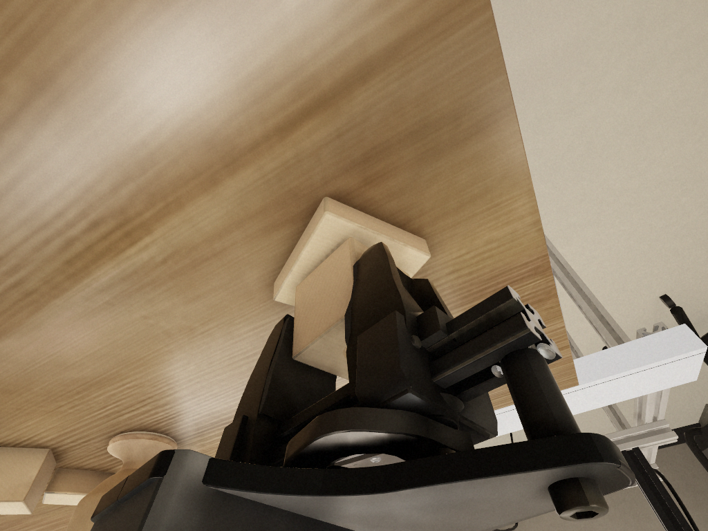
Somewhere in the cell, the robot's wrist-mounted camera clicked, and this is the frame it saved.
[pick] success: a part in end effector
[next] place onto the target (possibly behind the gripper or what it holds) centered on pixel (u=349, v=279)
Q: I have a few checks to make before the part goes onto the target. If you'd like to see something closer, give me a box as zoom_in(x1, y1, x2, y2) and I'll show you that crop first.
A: zoom_in(220, 70, 550, 400)
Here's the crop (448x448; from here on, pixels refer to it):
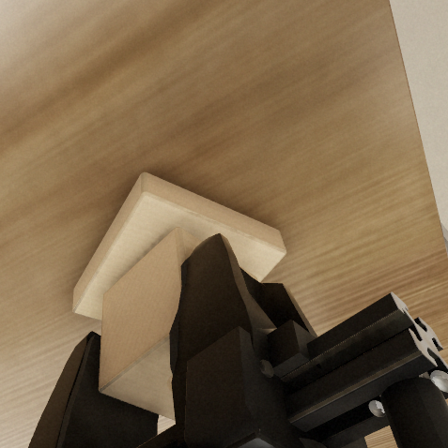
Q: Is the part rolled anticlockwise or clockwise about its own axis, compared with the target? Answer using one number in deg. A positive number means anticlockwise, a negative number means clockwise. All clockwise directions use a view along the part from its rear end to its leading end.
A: -12
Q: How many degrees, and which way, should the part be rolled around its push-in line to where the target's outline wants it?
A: 12° counterclockwise.
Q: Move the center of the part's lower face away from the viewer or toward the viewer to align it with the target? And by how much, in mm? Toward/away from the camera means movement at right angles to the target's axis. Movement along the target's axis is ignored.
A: away, 1.9 mm
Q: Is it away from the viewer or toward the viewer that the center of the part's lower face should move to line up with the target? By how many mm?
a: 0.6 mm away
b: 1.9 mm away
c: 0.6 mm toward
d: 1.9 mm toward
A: b
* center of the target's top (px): (176, 283)
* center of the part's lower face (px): (180, 286)
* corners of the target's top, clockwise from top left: (143, 190), (290, 252), (199, 350), (69, 313)
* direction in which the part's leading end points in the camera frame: [-0.09, -0.68, 0.73]
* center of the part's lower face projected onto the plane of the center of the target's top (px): (179, 278)
